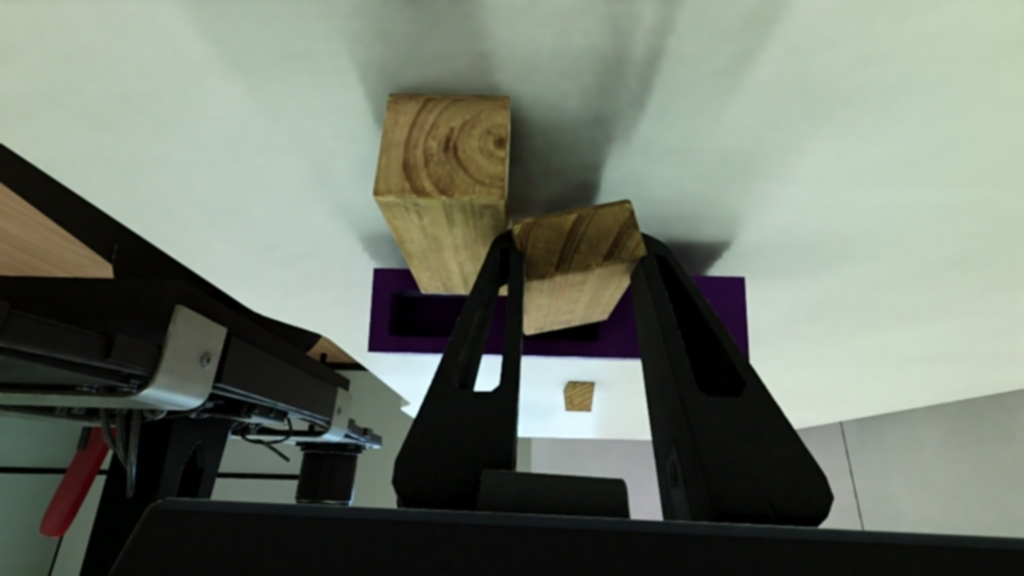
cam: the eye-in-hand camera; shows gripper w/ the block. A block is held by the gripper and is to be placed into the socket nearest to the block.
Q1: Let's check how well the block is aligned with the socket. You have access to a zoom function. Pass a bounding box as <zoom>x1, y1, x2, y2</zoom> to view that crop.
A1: <zoom>460, 220, 630, 390</zoom>
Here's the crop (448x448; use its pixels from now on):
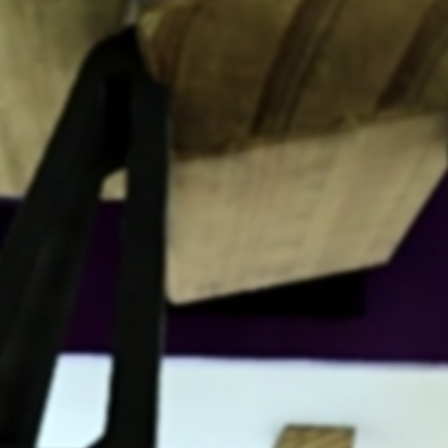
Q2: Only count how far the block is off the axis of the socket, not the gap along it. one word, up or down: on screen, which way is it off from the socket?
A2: up
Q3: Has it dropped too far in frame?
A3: No
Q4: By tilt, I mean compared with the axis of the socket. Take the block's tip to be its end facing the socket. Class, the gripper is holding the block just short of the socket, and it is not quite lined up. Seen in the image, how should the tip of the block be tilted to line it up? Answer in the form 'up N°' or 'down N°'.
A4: up 8°
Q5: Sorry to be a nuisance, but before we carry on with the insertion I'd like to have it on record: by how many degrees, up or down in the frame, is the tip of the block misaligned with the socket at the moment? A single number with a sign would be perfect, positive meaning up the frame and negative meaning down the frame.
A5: -8°
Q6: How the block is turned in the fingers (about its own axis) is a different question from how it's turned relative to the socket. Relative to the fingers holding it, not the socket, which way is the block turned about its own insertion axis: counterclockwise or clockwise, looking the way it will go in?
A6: Counterclockwise
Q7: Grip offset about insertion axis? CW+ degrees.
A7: -13°
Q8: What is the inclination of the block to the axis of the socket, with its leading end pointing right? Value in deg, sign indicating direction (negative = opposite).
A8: +1
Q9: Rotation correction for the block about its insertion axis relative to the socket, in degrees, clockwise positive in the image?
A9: +12
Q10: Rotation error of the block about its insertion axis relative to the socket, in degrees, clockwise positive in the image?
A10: -12
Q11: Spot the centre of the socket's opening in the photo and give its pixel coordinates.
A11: (254,254)
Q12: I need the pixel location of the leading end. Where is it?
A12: (266,228)
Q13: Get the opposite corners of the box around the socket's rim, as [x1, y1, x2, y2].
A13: [141, 191, 366, 318]
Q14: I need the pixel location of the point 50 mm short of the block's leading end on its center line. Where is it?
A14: (303,87)
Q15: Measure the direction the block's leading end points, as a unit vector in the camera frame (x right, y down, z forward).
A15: [0.02, 0.31, 0.95]
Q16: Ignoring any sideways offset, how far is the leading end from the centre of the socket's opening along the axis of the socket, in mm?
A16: Unclear when looking along the axis: probably 2 to 21 mm. A side view would help.
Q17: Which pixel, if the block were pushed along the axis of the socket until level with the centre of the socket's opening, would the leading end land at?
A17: (262,233)
